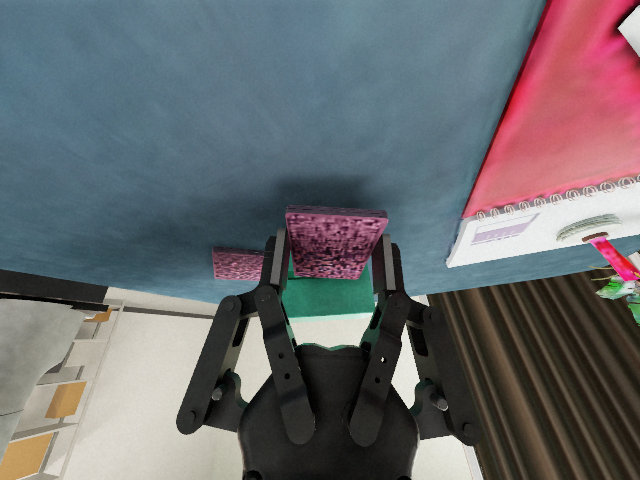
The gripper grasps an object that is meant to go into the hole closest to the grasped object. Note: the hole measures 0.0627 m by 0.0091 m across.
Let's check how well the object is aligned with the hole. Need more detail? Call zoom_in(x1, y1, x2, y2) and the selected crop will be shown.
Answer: zoom_in(250, 200, 380, 330)
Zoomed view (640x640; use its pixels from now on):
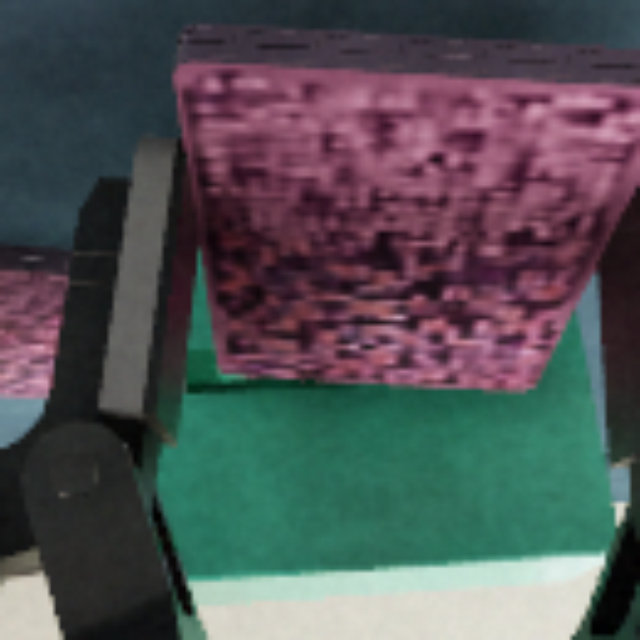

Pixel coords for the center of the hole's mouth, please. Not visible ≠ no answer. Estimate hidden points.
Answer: (337, 365)

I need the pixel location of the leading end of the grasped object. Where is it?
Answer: (376, 369)

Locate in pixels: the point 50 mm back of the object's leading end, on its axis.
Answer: (399, 234)

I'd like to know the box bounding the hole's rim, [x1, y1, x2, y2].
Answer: [181, 338, 491, 394]

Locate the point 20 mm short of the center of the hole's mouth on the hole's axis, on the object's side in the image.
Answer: (346, 331)

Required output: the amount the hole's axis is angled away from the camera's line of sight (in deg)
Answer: 19 degrees

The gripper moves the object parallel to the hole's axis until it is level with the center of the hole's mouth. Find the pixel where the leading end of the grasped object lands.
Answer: (368, 389)

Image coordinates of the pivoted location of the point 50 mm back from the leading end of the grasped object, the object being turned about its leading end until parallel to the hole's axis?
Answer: (415, 261)

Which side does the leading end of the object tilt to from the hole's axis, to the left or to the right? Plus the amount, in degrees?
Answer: Right, 4 degrees

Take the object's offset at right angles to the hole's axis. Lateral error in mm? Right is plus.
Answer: 7.5 mm

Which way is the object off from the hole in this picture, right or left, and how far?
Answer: Right, 7.5 mm

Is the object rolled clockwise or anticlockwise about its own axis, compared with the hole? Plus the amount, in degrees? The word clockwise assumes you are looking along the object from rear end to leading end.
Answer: Clockwise, 7 degrees

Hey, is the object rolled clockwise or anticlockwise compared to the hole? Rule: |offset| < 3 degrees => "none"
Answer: Clockwise

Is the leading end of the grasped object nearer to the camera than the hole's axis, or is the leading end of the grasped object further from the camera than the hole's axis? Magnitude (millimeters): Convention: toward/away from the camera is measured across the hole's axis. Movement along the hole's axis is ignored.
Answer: Nearer, 2.8 mm

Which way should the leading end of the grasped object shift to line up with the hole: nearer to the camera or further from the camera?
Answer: Further

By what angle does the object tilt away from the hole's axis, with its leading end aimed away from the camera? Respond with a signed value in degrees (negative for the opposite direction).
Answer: -4

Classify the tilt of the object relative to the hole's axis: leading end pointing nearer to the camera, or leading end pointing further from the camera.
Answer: Nearer
